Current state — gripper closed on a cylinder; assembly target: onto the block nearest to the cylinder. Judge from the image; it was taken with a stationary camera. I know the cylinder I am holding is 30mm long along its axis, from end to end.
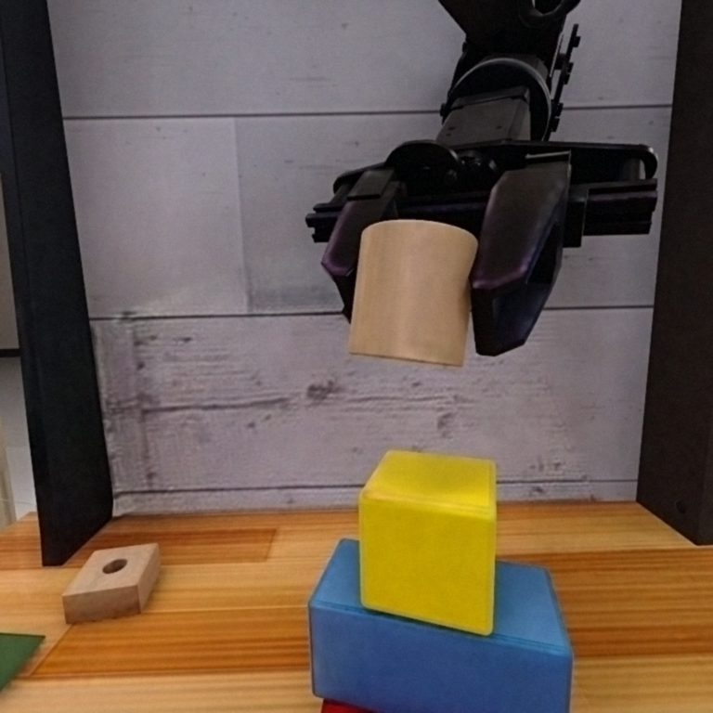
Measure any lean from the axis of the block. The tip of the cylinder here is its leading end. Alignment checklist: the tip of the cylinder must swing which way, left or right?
right
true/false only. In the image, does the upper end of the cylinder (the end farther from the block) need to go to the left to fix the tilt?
true
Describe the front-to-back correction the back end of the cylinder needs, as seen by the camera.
Leaning toward the camera
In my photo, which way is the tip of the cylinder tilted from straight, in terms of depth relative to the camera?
Toward the camera
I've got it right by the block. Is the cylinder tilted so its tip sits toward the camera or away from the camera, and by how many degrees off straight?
Tip toward the camera, 11°
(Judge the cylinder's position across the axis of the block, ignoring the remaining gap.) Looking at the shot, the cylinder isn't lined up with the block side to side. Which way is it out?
Left
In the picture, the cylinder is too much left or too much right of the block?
Too much left
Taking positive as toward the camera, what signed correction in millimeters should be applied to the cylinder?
+2.1 mm
